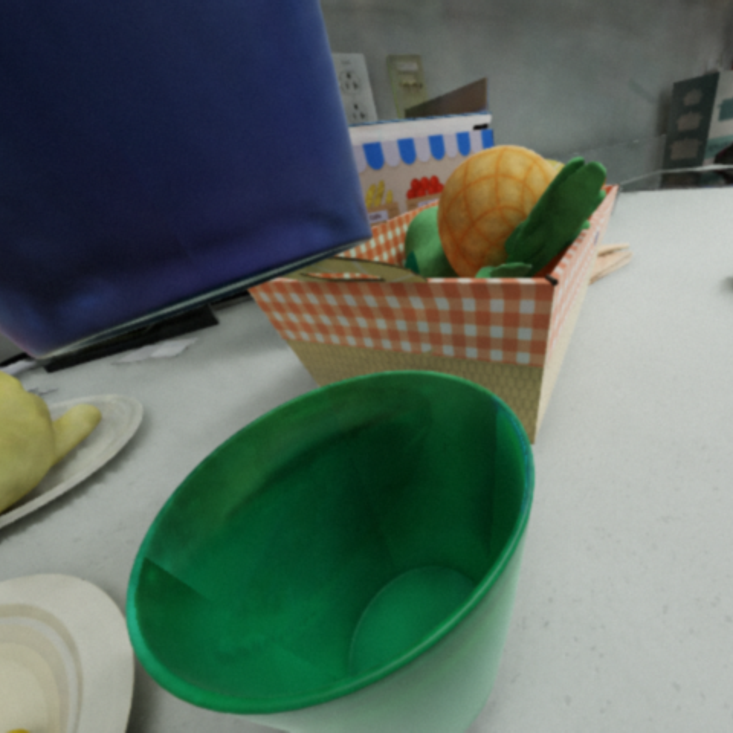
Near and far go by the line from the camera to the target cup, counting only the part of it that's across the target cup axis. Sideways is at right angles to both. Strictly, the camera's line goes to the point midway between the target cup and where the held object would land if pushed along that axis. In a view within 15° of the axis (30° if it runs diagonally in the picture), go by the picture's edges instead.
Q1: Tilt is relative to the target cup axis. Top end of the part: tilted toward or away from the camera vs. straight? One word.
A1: away

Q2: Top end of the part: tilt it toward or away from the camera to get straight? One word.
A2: toward

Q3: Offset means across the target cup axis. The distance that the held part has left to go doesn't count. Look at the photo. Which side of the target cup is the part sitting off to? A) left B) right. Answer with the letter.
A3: A

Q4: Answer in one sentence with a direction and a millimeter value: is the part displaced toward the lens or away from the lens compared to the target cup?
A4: It is displaced 9.1 mm away from the lens.

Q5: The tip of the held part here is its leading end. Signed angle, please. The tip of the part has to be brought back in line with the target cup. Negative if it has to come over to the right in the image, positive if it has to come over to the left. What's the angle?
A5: 5°

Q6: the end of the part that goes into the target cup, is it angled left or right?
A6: right

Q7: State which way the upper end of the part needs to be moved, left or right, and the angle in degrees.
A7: Right, 5 degrees
